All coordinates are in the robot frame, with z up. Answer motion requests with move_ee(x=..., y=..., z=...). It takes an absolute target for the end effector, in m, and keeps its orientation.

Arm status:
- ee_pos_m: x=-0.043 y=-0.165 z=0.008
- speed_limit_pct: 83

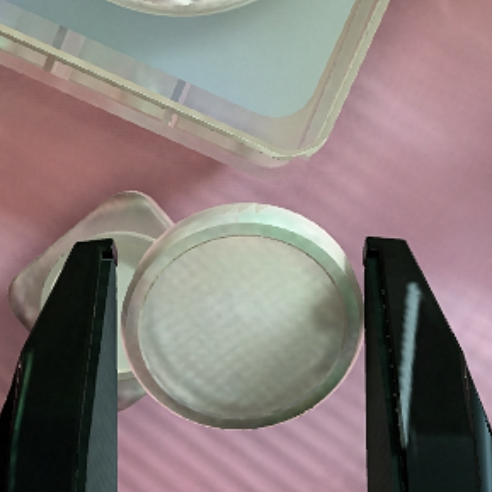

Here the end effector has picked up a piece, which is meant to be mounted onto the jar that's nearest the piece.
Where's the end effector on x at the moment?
-0.043
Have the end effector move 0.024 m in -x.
move_ee(x=-0.067, y=-0.165, z=0.008)
